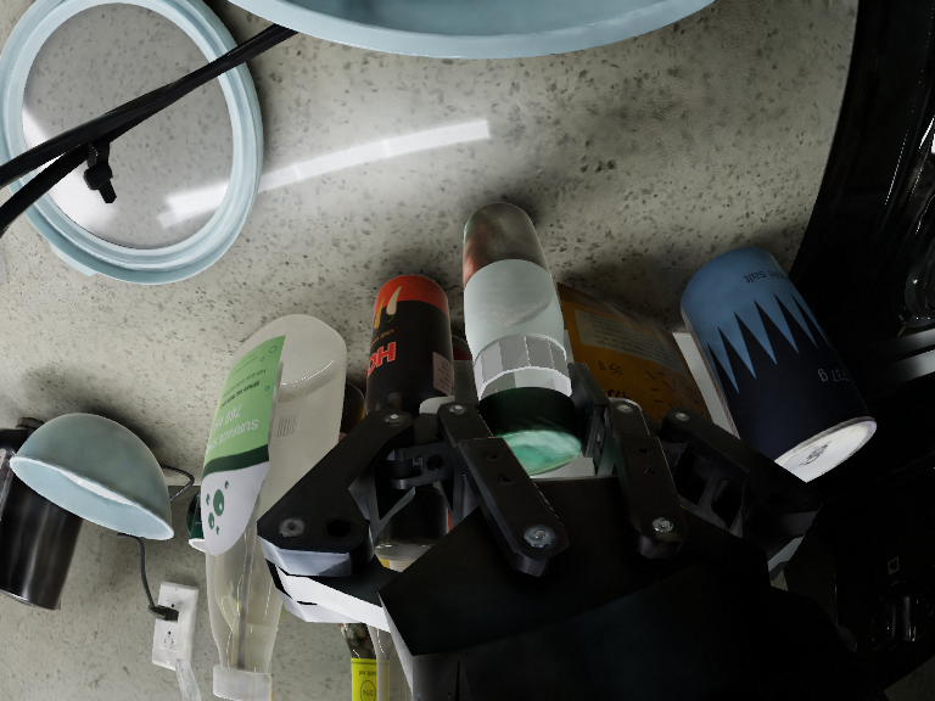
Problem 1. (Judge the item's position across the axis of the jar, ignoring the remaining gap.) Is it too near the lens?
No
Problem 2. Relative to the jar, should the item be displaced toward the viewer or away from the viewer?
Toward the viewer
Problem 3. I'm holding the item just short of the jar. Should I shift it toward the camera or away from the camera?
I should shift it toward the camera.
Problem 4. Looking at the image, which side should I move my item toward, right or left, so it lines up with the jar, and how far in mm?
Right, 2 mm
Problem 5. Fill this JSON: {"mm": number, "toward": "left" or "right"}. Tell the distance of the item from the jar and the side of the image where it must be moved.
{"mm": 2, "toward": "right"}
